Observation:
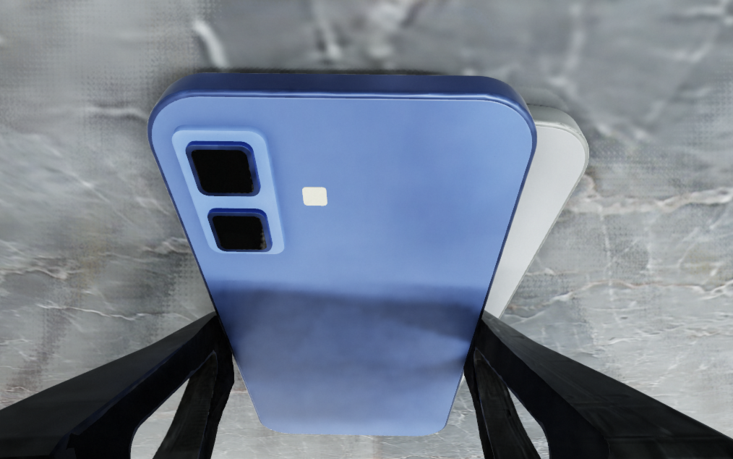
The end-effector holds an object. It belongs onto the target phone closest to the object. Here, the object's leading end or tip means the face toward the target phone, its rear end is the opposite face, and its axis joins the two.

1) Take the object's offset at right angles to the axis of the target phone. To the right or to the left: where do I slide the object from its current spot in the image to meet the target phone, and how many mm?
To the right, 11.7 mm

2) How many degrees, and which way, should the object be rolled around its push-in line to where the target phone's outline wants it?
6° clockwise.

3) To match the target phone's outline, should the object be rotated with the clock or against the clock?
with

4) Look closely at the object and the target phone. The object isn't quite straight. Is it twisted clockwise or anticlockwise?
anticlockwise

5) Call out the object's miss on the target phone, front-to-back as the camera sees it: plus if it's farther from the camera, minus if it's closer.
-10.4 mm

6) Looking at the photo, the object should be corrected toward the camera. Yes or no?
No

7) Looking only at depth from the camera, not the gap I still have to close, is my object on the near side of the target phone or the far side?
It's on the near side.
